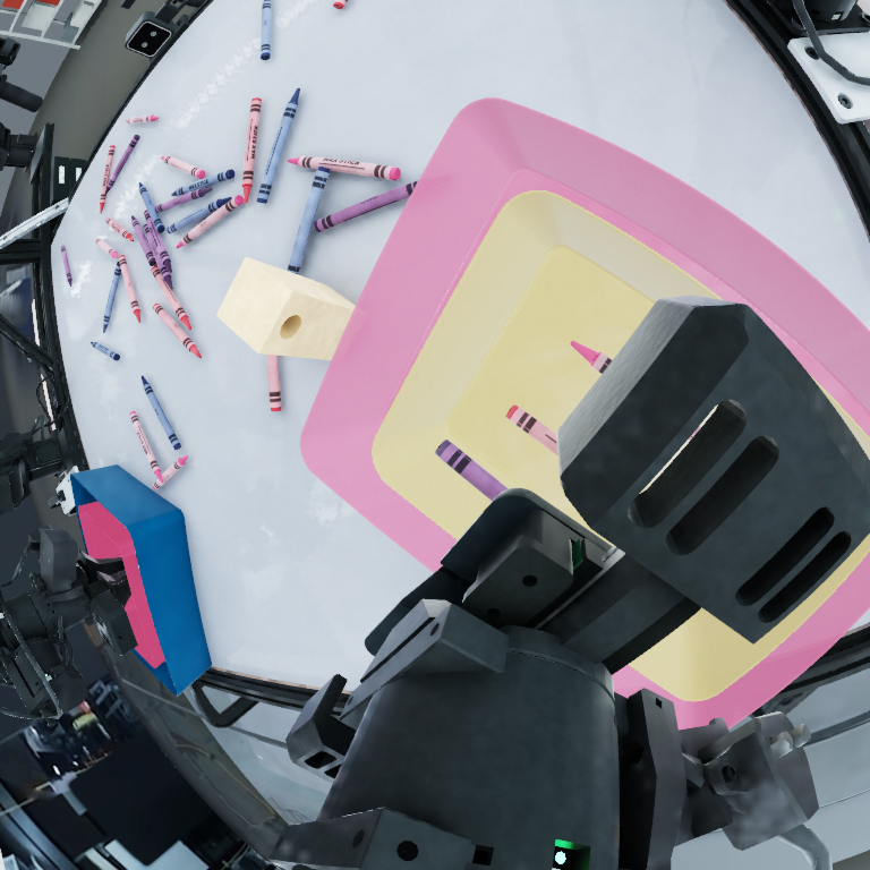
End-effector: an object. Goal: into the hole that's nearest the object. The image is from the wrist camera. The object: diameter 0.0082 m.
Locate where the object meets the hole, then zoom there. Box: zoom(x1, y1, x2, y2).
zoom(230, 210, 590, 570)
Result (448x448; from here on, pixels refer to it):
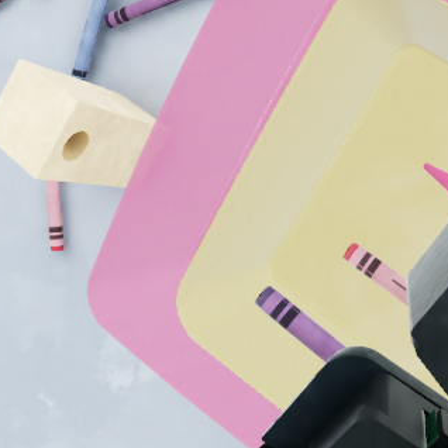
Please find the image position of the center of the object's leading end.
(261, 294)
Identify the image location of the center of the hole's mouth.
(75, 146)
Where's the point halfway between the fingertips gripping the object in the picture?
(359, 371)
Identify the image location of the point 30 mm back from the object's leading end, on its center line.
(331, 351)
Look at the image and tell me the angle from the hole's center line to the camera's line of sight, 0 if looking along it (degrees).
54°
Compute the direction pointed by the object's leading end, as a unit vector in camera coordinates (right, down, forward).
[-0.76, -0.63, 0.16]
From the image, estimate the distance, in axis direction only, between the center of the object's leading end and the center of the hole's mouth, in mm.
92.6 mm
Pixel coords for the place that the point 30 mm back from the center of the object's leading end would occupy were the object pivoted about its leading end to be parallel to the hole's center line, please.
(332, 350)
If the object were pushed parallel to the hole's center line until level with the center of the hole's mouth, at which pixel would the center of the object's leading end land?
(79, 149)
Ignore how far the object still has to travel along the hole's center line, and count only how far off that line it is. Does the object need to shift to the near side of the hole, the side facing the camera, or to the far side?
near
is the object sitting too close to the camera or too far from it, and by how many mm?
too far from the camera, 3.5 mm
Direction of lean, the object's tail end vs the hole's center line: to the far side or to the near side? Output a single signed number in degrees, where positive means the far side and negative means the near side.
3
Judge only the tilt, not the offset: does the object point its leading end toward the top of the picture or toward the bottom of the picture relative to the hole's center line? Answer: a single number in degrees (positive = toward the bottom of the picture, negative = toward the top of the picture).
-1
